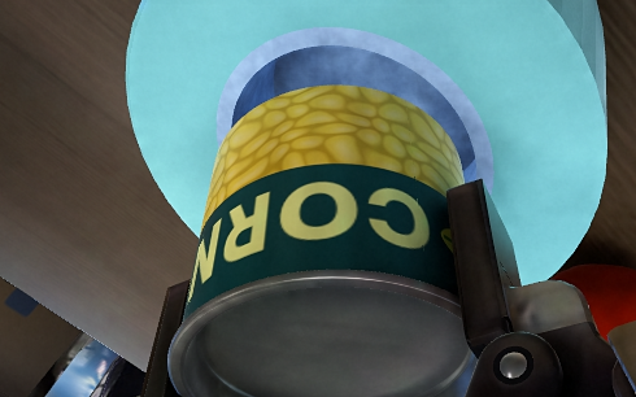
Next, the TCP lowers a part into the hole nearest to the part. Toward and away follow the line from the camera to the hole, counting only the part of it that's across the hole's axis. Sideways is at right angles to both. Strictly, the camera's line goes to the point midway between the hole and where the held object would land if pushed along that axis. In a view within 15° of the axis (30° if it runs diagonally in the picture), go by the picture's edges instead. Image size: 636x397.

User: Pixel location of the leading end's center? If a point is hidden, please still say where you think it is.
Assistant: [339, 189]
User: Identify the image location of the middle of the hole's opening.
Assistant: [349, 166]
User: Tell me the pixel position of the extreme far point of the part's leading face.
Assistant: [303, 264]
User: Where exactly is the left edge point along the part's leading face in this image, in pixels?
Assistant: [215, 156]
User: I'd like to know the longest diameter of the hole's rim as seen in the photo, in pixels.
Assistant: 255
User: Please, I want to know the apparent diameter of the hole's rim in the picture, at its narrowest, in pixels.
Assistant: 200
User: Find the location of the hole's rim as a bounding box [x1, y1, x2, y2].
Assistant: [231, 45, 476, 259]
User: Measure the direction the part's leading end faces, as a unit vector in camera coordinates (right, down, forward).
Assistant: [-0.03, -0.75, 0.66]
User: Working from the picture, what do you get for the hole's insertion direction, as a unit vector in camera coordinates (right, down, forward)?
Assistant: [0.25, -0.67, 0.70]
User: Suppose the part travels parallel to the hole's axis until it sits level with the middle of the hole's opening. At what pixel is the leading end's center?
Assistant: [349, 168]
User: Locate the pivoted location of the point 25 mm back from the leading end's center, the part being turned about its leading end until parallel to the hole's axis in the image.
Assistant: [308, 253]
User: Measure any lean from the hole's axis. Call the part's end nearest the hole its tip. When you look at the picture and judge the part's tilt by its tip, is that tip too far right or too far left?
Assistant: The tip is too far left.
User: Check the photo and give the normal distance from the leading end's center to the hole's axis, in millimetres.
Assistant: 0.5
